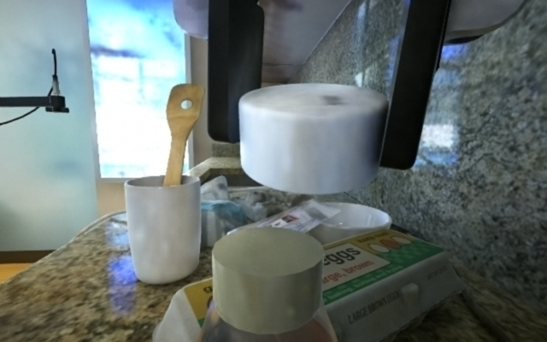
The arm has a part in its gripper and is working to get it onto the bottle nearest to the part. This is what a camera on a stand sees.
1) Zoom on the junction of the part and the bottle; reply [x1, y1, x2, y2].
[180, 52, 470, 342]
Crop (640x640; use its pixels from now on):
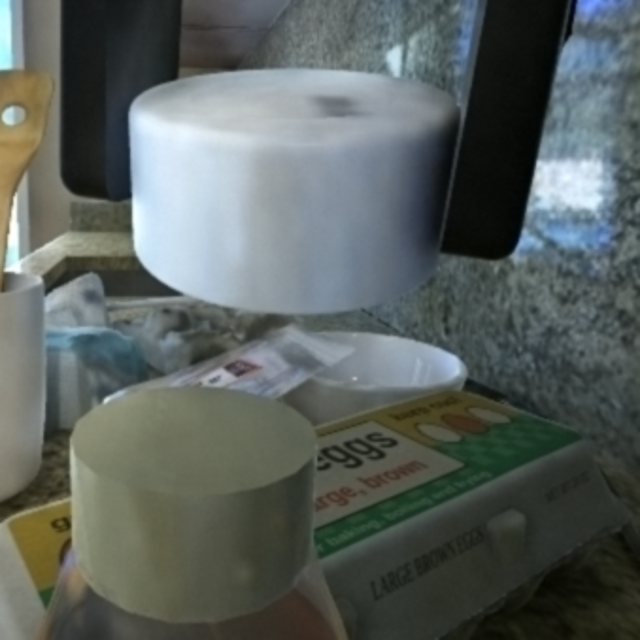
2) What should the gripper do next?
Tilt the part's tail end 20 degrees away from the viewer, pivoting on its leading end. Shift the part 12 mm to the left. Then slide it straight on.
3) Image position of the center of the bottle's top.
(193, 428)
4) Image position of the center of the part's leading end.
(283, 234)
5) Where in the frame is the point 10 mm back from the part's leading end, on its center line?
(286, 164)
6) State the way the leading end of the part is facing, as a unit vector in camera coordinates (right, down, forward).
[0.03, 0.88, 0.47]
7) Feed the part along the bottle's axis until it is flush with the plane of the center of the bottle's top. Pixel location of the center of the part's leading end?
(277, 431)
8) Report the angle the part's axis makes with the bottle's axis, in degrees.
20 degrees
